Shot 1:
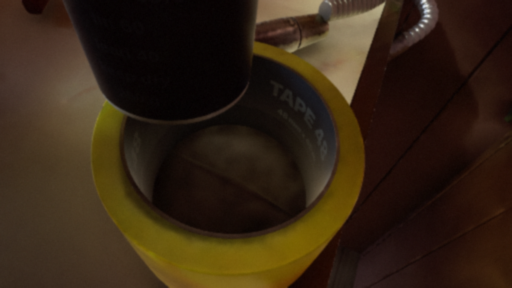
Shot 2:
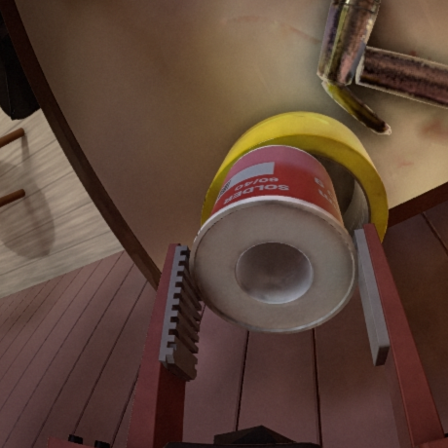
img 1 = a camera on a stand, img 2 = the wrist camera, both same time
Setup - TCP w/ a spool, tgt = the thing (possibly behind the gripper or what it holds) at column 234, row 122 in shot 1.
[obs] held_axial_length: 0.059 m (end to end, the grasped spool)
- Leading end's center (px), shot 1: [177, 69]
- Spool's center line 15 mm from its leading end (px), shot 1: [172, 31]
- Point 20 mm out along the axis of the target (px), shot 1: [235, 80]
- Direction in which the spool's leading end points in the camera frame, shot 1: [-0.10, 0.60, 0.79]
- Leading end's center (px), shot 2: [278, 198]
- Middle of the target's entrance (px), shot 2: [294, 229]
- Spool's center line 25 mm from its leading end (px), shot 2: [276, 225]
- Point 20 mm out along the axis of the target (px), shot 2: [294, 250]
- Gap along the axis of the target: 11.9 mm
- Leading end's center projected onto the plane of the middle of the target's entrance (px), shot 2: [279, 187]
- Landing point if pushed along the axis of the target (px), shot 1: [181, 94]

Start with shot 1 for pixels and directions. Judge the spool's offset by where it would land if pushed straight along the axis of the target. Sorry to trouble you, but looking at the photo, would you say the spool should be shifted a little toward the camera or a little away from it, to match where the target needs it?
toward

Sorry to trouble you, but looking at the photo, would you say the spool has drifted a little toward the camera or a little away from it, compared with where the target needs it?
away

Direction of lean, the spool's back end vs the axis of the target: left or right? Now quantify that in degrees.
1 degree right

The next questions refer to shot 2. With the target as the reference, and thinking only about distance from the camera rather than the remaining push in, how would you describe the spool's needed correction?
Further from the camera
